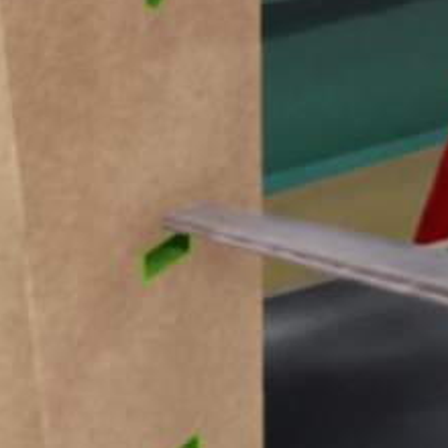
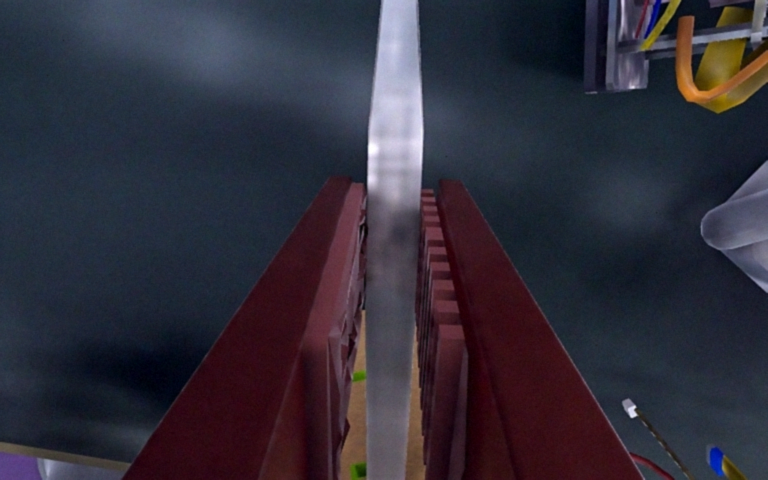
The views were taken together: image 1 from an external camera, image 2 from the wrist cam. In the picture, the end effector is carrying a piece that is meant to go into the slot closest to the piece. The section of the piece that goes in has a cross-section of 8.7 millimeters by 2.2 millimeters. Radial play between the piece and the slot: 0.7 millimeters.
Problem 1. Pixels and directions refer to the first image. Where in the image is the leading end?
[185, 214]

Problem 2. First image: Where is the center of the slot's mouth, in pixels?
[167, 252]

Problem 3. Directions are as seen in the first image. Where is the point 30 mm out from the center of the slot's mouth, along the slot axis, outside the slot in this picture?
[414, 301]

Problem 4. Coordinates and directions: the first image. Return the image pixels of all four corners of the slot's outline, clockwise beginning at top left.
[144, 255], [188, 225], [189, 250], [145, 280]

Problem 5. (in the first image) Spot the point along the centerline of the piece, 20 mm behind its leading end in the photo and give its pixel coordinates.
[333, 250]

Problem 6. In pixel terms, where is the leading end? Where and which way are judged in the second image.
[385, 478]

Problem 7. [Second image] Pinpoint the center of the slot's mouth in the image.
[376, 467]

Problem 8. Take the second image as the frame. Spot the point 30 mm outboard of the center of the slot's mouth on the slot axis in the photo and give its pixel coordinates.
[352, 367]

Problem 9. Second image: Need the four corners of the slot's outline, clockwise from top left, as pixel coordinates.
[355, 465], [396, 456], [398, 469], [355, 478]

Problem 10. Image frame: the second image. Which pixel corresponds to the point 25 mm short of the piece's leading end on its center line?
[389, 389]

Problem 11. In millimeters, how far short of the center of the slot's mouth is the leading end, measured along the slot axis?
4.3 mm

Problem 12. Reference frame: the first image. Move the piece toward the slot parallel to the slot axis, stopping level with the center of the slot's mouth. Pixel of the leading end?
[155, 209]

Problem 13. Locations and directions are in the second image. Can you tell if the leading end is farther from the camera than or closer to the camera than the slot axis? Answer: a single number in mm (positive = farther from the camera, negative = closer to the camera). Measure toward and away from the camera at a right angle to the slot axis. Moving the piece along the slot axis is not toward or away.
-7.2

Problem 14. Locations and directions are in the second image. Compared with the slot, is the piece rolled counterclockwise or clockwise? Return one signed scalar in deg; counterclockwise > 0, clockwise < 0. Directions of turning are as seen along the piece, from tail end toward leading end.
-9

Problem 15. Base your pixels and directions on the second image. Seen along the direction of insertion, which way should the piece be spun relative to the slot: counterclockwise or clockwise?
It should be spun counterclockwise.

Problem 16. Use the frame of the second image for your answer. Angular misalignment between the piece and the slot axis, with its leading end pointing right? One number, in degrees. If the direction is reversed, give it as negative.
-10

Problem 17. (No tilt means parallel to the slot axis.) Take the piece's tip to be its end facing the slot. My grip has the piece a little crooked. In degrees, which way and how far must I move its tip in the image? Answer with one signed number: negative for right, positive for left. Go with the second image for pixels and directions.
-10°

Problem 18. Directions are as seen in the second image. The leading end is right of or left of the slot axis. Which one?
right

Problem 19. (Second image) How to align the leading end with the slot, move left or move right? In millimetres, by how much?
1.5 mm left

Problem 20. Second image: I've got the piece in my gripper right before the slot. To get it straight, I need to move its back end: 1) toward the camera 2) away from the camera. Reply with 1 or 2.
2

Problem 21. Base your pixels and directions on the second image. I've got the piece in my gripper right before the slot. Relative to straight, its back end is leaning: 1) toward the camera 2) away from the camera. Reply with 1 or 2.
1

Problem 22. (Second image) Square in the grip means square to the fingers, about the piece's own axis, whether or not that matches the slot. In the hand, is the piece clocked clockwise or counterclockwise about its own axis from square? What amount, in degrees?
1° clockwise

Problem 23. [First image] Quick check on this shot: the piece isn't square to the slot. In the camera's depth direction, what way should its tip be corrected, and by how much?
Toward the camera, 10°
